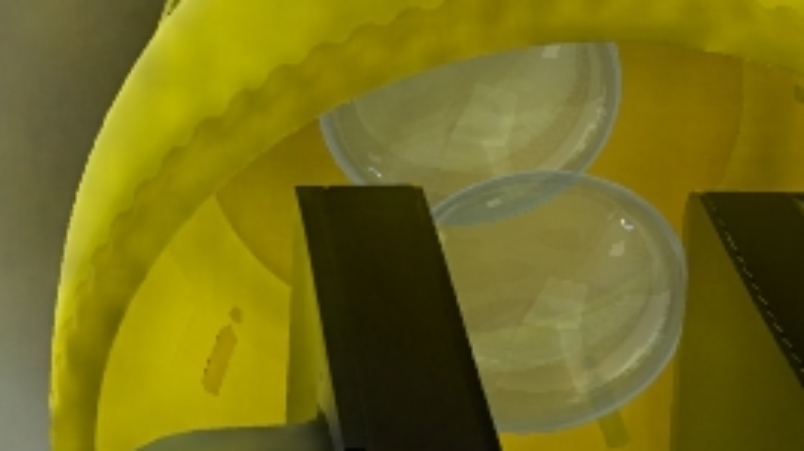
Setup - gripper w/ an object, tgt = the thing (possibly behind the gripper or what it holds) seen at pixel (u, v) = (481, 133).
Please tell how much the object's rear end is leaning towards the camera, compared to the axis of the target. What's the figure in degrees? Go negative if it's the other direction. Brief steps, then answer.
If it were straight, the object would be seen about 38° from end-on
It's seen about 47° from end-on
Its rear end leans 47 - 38 = 9° away from the camera, so its leading end points towards the camera
Answer: -9

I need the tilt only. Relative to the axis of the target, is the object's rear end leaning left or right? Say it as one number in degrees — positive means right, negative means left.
-4

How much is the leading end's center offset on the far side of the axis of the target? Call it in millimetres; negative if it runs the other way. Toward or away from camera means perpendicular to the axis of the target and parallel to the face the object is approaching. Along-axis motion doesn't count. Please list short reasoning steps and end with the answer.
Leading end at (527, 272), target at (481, 133)
Gap along the axis ≈ 11.7 mm
Pushed straight on, it lands at (496, 163)
Its miss has a component of 32.2 px away from the camera
Scale that way ≈ 12.79 px/mm
Offset = 32.2 / 12.79 = 2.5 mm
Answer: 2.5
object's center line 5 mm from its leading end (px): (538, 333)
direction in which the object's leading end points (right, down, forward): [-0.02, -0.62, 0.79]
